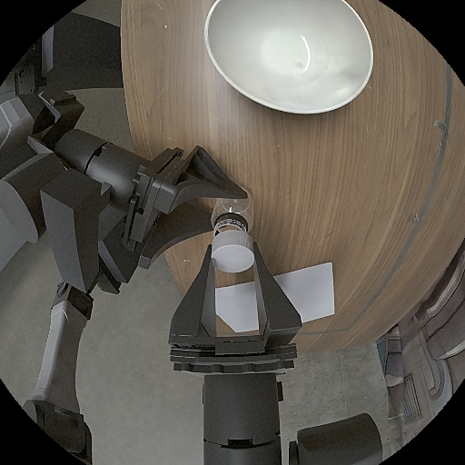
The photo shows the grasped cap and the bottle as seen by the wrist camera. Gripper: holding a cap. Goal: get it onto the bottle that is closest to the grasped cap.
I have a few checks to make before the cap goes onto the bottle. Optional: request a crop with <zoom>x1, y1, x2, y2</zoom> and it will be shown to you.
<zoom>190, 170, 290, 270</zoom>
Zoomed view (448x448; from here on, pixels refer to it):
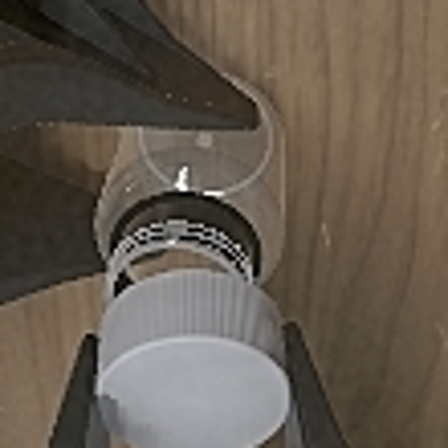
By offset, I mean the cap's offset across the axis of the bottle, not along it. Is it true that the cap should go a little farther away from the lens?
Yes
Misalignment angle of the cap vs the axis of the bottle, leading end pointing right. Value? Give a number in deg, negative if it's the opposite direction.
-7
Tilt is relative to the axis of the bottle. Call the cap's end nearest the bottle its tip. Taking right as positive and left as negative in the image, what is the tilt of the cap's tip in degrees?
-7°
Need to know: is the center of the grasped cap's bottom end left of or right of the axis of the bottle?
right
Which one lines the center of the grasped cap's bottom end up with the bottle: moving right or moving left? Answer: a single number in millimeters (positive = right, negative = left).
-3.4
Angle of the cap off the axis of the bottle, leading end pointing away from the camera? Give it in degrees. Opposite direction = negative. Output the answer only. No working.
-5
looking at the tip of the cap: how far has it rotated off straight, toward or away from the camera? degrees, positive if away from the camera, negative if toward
-5°
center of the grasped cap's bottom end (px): [188, 333]
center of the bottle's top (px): [176, 303]
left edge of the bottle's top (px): [102, 290]
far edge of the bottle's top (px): [168, 357]
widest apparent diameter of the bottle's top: 149 px
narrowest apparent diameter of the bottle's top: 115 px
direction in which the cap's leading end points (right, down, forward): [-0.01, -0.68, 0.74]
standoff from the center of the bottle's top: 17.3 mm
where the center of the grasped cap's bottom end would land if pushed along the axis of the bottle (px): [196, 281]
